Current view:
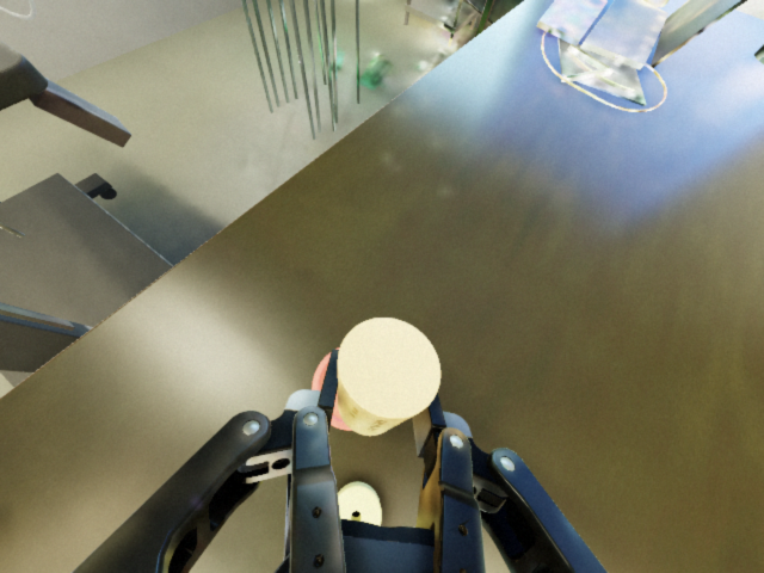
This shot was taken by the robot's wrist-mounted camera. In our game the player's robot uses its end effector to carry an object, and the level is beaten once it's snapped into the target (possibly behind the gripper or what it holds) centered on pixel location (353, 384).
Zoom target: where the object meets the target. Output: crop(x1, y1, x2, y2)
crop(250, 310, 440, 500)
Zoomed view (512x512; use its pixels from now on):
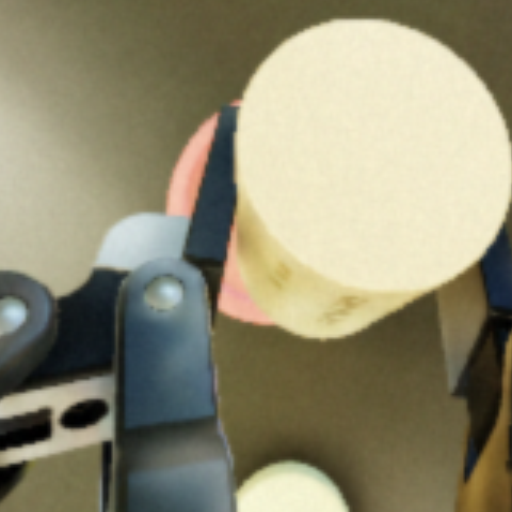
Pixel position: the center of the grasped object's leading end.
(321, 241)
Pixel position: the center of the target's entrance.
(277, 201)
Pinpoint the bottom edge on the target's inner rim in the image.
(273, 305)
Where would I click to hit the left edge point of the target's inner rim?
(184, 200)
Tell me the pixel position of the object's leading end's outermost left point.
(234, 237)
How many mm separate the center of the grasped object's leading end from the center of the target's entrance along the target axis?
Can't tell exactly when looking along the axis: about 13 to 32 mm. A look from the side would help.
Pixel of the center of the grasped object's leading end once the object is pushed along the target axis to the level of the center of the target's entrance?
(316, 240)
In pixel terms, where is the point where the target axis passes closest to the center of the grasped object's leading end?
(277, 196)
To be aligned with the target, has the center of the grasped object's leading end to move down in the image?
No
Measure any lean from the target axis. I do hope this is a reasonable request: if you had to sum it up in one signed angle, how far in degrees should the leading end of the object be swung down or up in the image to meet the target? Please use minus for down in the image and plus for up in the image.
+18°
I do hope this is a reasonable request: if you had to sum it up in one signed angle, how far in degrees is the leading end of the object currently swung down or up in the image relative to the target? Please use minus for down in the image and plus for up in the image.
-18°
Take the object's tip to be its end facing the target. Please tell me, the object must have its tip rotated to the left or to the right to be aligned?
To the right.
